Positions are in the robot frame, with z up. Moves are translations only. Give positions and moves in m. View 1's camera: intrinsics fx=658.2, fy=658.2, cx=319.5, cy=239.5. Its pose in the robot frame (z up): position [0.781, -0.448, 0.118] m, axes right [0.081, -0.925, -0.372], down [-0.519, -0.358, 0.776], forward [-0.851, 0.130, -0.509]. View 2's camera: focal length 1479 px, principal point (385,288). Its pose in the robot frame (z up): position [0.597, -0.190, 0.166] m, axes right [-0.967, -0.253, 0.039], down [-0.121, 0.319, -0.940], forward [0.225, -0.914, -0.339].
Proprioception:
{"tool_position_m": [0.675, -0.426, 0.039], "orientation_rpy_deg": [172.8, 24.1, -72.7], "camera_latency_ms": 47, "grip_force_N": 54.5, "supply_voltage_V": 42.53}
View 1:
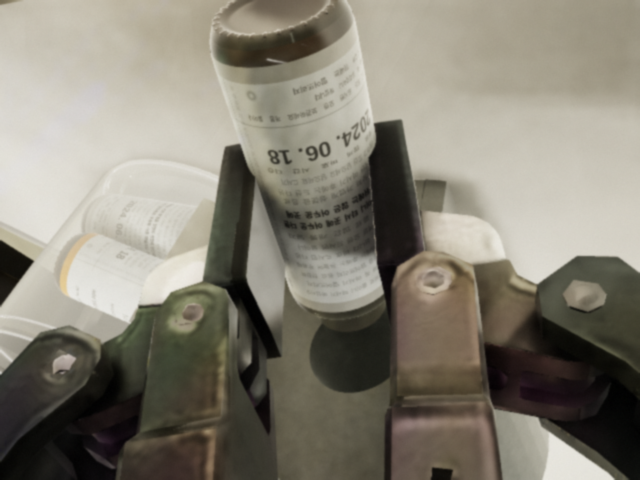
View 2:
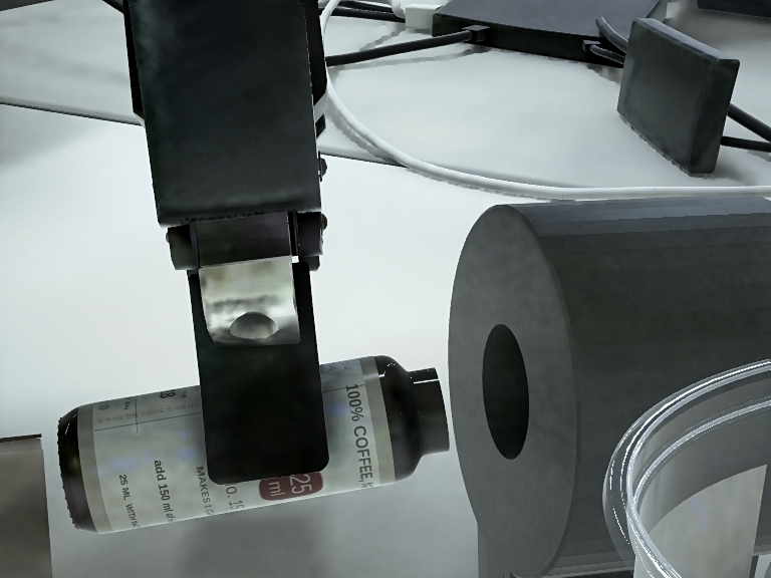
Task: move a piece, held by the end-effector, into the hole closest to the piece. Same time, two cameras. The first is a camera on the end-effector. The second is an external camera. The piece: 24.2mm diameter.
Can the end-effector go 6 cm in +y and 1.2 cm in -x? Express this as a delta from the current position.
[-0.012, 0.060, 0.000]

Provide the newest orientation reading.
[172.8, 24.1, -72.7]
